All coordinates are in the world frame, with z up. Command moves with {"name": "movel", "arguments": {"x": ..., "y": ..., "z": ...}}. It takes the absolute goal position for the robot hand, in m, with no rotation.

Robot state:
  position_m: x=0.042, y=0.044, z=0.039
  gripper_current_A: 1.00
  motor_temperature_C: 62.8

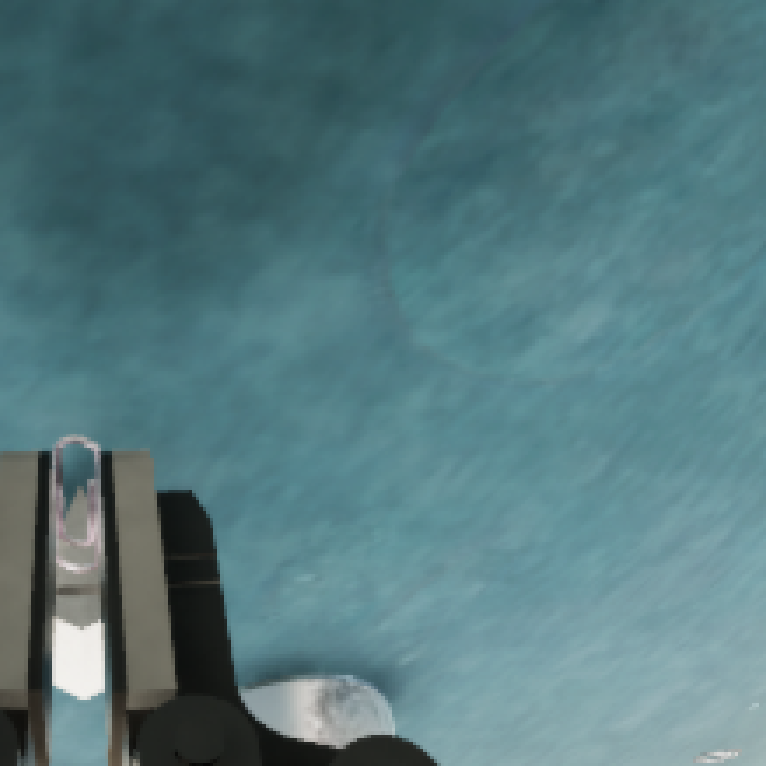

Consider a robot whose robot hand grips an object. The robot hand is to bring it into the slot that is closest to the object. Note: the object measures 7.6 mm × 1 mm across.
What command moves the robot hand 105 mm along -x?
{"name": "movel", "arguments": {"x": -0.063, "y": 0.044, "z": 0.039}}
